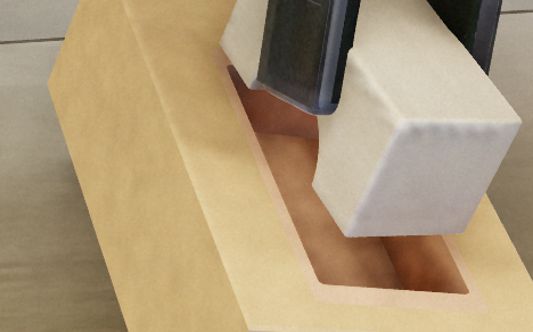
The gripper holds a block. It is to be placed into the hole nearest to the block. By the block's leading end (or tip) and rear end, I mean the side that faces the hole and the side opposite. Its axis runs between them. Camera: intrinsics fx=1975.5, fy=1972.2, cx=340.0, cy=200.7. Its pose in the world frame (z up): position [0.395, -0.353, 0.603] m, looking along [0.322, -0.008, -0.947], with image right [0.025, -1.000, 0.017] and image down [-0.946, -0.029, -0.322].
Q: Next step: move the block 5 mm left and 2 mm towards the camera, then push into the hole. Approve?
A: Not yet. That move goes the wrong way. Turn the block 8° clockwise, as seen from its rear end. Shift the block 5 mm right and 2 mm towards the camera. Then push it straight in.
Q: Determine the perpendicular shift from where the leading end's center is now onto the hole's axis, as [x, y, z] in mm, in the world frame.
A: [-3.5, -3.7, 0.6]
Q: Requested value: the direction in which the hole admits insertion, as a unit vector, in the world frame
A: [-0.52, 0.36, -0.78]
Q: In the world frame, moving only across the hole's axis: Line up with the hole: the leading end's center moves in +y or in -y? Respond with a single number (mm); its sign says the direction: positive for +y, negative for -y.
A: -4
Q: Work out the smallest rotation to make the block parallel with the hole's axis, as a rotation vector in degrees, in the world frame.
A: [1, -2, -1]
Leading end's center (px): (337, 137)
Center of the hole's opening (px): (343, 175)
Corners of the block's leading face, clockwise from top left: (216, 44), (331, 48), (465, 235), (343, 239)
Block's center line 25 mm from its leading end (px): (383, 39)
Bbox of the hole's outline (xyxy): [224, 63, 471, 294]
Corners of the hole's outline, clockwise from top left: (224, 63), (364, 81), (471, 294), (319, 284)
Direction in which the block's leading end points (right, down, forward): [-0.36, 0.75, 0.55]
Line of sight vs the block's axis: 58°
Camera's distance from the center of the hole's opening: 40.3 cm
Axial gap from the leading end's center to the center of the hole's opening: 6 mm
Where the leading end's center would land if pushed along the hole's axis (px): (325, 159)
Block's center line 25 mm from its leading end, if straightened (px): (386, 41)
